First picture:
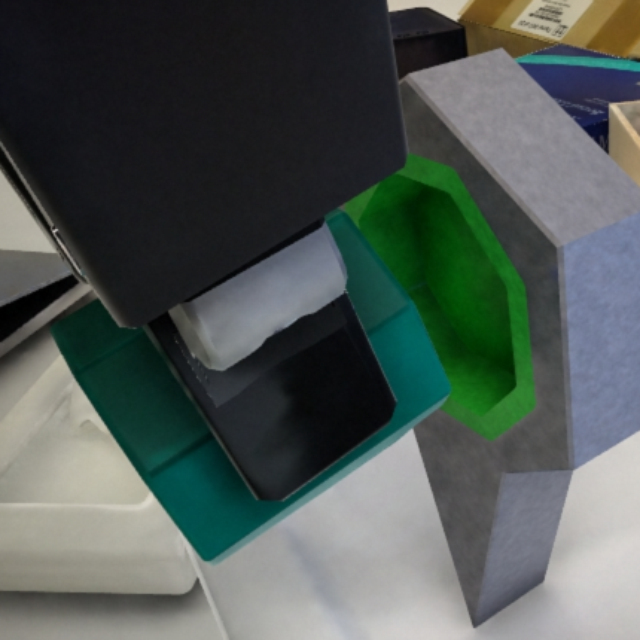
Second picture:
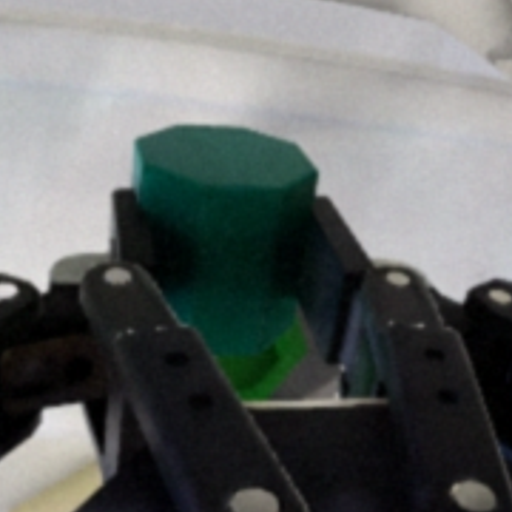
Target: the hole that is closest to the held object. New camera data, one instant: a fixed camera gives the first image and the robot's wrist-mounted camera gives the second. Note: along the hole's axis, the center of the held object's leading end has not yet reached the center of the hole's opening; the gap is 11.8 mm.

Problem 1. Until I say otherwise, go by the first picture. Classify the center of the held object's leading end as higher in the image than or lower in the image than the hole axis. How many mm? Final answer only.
higher, 3 mm
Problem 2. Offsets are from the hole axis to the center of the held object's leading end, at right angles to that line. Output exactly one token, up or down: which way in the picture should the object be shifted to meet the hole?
down
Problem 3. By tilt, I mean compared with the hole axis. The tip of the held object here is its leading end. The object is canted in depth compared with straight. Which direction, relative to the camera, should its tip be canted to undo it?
Away from the camera
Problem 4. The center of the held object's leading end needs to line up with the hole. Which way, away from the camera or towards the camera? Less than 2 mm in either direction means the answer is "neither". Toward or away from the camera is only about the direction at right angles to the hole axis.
away
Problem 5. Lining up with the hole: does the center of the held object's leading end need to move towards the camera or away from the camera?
away
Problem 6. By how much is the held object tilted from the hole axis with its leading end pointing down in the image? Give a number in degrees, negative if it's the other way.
-9.9
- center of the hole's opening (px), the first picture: (432, 298)
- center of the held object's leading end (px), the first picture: (371, 299)
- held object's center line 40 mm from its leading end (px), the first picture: (133, 453)
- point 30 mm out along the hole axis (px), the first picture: (265, 370)
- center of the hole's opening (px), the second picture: (207, 328)
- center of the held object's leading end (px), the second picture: (207, 311)
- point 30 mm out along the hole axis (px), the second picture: (215, 240)
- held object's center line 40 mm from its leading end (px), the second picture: (226, 152)
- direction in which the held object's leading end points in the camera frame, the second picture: [-0.05, 0.91, 0.41]
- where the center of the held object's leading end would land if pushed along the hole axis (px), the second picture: (204, 343)
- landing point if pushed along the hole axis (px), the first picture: (433, 273)
